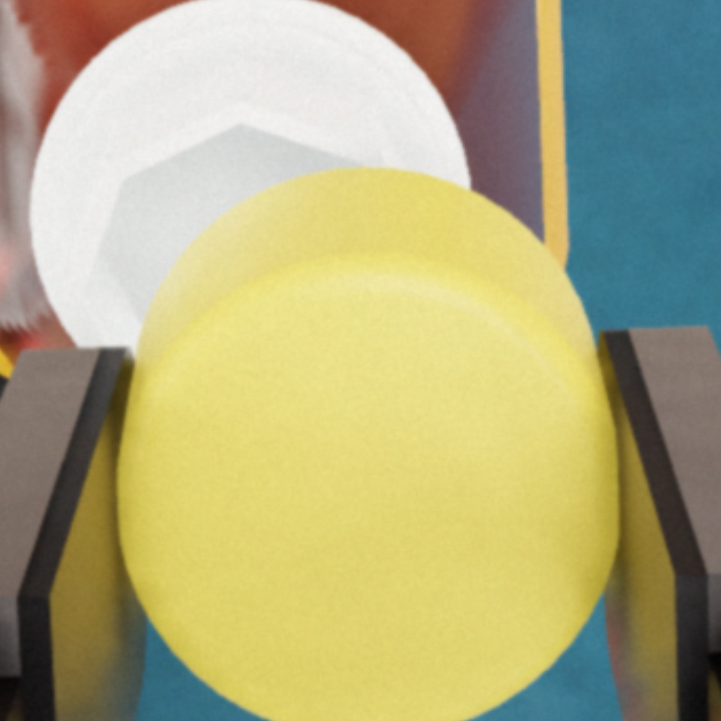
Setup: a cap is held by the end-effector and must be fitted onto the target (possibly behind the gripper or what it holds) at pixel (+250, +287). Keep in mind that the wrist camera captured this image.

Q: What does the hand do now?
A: Shift the cap 7.4 mm to the left and 6.4 mm nearer to the camera. Then guide it straight on.
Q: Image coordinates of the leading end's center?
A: (365, 391)
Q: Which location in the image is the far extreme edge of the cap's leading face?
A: (374, 612)
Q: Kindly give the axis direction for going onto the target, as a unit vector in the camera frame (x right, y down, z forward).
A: [-0.04, -0.10, 0.99]
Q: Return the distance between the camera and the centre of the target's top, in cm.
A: 16.7 cm
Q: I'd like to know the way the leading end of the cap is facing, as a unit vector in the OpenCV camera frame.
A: [-0.02, -0.13, 0.99]
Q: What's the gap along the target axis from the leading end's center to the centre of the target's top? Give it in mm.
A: 3.4 mm
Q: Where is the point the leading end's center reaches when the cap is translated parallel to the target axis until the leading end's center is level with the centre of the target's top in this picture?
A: (363, 373)
